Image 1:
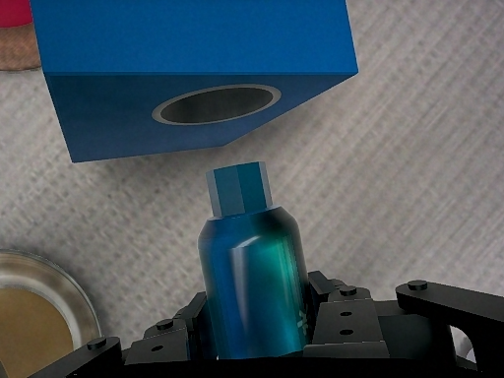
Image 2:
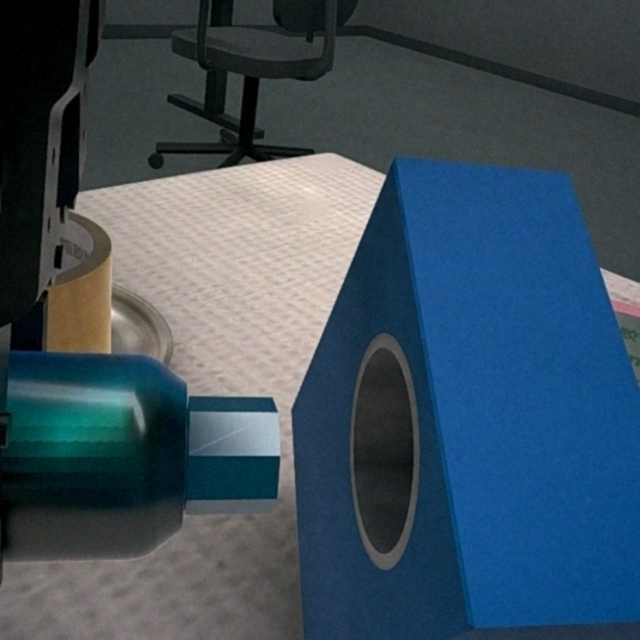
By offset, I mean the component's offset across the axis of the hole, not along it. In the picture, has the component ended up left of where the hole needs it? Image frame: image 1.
No
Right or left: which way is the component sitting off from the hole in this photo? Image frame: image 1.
right
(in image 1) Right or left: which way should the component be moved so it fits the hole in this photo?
left
